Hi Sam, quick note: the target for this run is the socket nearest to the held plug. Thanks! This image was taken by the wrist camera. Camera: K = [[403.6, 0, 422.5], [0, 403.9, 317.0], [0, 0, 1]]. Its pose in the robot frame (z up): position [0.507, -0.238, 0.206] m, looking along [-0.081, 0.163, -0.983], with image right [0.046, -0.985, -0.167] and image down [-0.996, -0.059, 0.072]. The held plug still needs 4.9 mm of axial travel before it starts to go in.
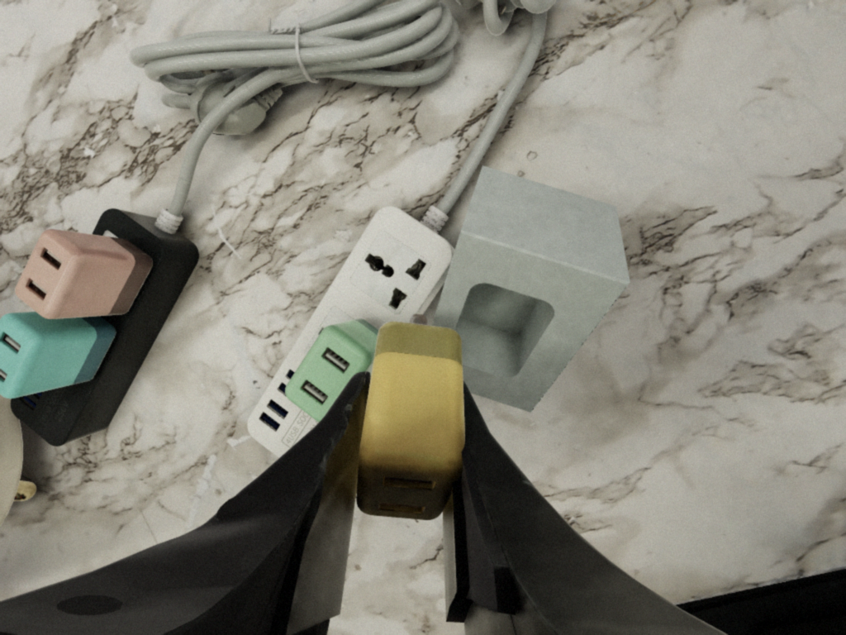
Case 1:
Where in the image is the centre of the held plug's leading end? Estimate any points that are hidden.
(416, 326)
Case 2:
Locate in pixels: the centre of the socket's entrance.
(495, 335)
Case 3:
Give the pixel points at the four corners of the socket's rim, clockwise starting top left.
(473, 278), (560, 305), (513, 381), (443, 358)
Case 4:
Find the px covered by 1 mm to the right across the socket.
2.7
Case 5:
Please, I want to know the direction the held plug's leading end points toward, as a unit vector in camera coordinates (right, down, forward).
[0.04, -0.72, 0.69]
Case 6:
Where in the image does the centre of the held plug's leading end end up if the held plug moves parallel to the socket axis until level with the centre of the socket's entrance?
(419, 317)
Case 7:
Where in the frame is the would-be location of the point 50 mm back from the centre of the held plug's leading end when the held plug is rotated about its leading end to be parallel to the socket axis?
(373, 447)
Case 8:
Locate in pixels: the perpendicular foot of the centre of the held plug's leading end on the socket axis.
(494, 344)
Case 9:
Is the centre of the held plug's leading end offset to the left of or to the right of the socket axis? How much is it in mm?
Left, 29.4 mm
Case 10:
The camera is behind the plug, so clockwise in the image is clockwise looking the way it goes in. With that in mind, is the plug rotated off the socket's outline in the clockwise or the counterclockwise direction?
It's rotated off in the counterclockwise direction.
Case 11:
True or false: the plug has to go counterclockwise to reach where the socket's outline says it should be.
False.
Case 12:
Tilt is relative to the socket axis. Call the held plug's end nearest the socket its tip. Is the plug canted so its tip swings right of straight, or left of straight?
Left
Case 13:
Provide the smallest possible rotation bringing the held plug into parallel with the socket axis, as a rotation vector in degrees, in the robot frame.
[-9, 2, -7]
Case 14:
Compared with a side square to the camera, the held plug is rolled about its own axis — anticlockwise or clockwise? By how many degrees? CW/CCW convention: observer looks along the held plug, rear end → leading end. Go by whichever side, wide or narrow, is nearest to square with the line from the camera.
Clockwise, 5°
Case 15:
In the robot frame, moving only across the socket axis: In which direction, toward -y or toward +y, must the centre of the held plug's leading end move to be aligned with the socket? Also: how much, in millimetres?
-y, 29.0 mm
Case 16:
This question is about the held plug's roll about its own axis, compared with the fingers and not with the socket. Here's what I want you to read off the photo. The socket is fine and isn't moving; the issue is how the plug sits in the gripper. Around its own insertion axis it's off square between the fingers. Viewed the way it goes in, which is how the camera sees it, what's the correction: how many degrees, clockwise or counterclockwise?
6 degrees counterclockwise
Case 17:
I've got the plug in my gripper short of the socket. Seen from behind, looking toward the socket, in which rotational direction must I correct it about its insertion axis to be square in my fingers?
Counter-clockwise
